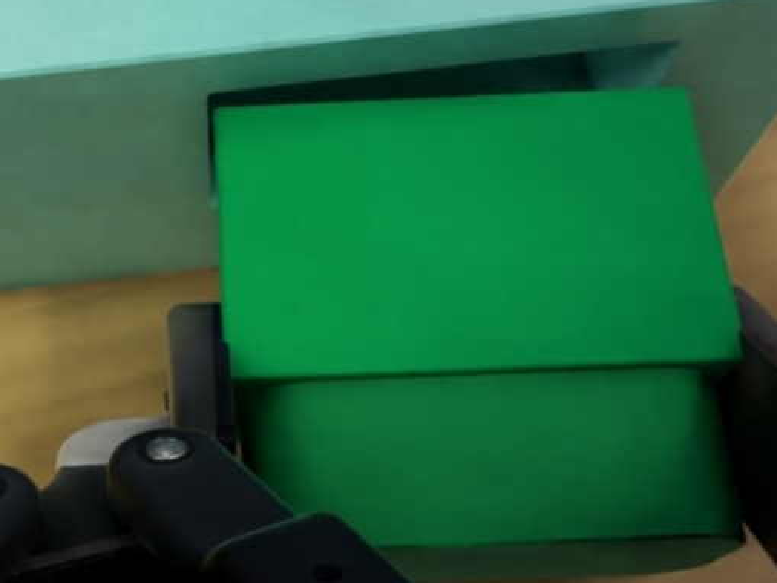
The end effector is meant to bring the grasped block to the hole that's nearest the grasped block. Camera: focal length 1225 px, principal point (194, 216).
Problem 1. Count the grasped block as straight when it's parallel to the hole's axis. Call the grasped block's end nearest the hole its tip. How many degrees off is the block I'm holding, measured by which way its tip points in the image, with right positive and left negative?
5°
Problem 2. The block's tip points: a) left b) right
b
